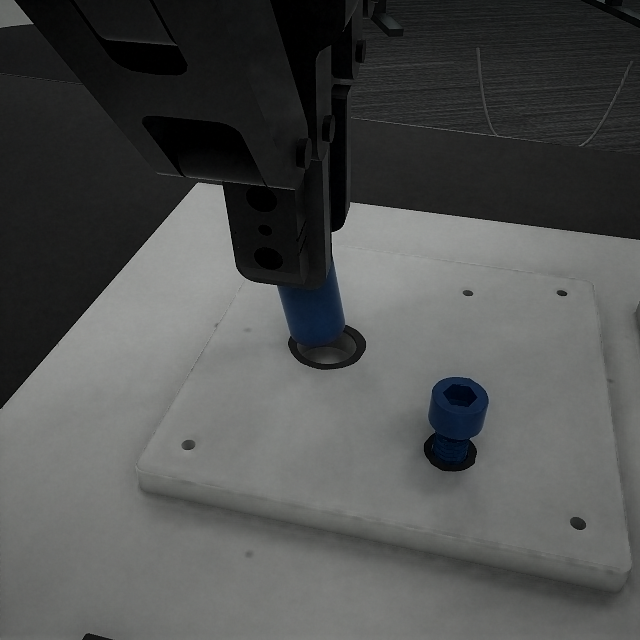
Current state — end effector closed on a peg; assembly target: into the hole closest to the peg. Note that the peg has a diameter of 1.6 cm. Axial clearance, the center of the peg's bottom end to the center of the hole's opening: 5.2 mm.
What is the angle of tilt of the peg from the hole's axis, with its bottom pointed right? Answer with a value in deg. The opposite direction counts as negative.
10
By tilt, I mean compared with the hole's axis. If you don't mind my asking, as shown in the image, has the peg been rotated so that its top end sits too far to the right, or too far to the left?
Its top end sits 10° too far to the left.
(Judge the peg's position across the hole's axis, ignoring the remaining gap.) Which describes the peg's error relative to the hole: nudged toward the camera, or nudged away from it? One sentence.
It's nudged away from the camera.
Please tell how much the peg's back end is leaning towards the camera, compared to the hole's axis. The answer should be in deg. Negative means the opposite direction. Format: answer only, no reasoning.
8
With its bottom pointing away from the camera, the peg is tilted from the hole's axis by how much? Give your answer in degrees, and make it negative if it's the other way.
8
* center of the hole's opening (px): [326, 344]
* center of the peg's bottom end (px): [317, 326]
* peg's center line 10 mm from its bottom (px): [311, 301]
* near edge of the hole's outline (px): [326, 364]
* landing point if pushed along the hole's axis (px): [317, 341]
